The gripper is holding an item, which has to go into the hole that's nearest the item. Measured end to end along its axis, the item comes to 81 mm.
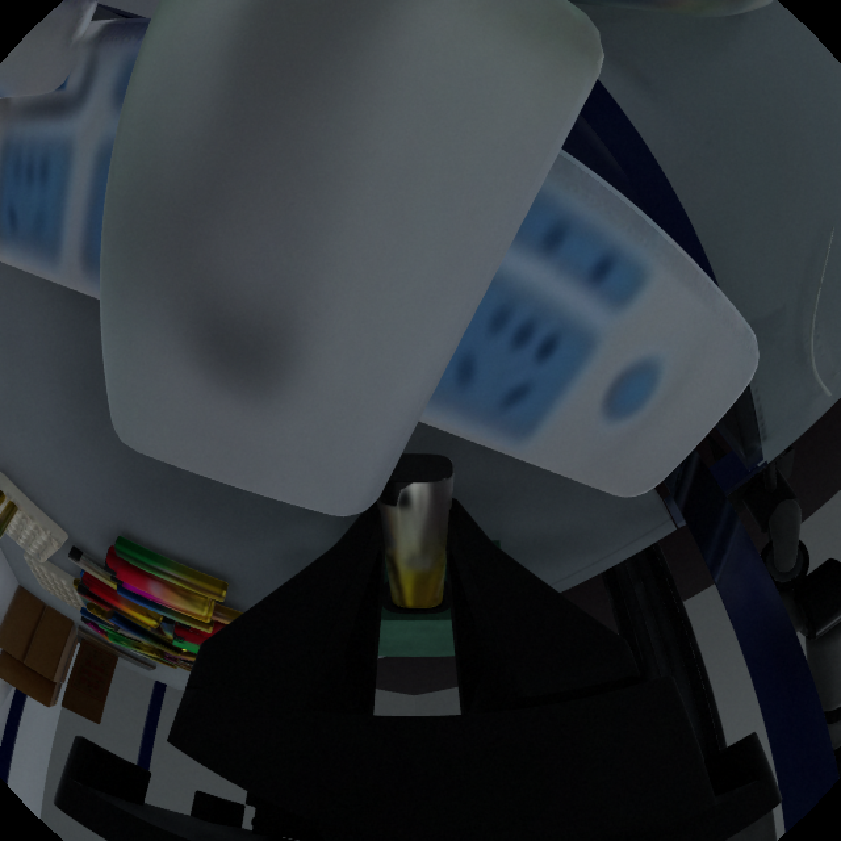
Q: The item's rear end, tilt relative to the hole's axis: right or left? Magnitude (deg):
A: 1.1° right

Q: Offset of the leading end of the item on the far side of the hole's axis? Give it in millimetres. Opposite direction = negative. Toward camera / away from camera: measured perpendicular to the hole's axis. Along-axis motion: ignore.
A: -3

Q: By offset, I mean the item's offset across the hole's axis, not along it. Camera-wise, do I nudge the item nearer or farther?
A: farther

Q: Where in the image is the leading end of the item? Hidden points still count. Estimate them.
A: (417, 598)

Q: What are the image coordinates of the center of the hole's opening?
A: (416, 595)

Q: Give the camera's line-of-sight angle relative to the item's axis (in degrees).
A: 24.5

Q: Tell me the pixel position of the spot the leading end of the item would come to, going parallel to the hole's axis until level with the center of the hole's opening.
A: (417, 601)

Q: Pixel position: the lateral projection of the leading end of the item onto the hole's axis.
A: (416, 593)

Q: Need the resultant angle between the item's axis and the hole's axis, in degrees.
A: 1.2
